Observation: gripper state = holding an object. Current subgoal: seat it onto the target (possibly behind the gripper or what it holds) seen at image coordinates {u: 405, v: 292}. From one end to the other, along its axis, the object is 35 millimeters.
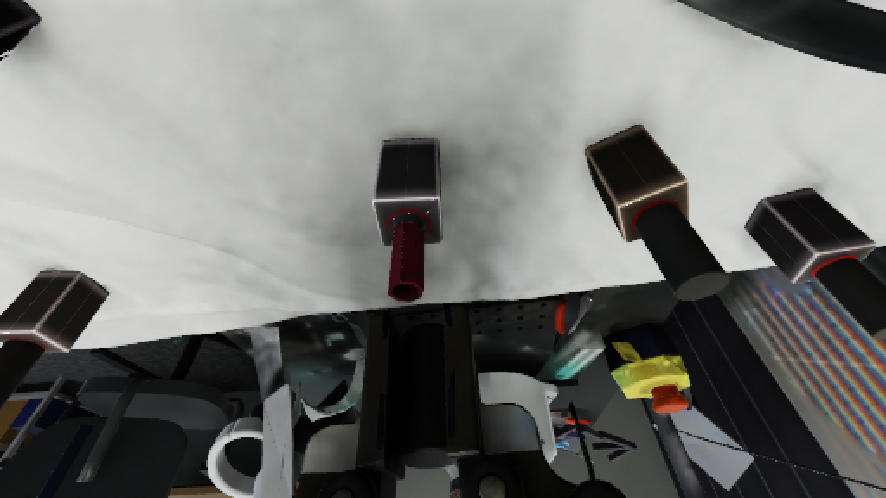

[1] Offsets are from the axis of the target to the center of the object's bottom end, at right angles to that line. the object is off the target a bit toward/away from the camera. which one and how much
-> away, 3.2 mm

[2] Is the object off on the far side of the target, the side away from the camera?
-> Yes

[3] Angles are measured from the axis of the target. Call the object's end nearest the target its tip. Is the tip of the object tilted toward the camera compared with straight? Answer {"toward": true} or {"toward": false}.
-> {"toward": false}

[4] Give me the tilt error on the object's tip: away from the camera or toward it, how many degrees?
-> Away from the camera, 4°

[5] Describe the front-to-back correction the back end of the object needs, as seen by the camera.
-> Leaning away from the camera

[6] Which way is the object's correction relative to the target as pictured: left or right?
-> Left
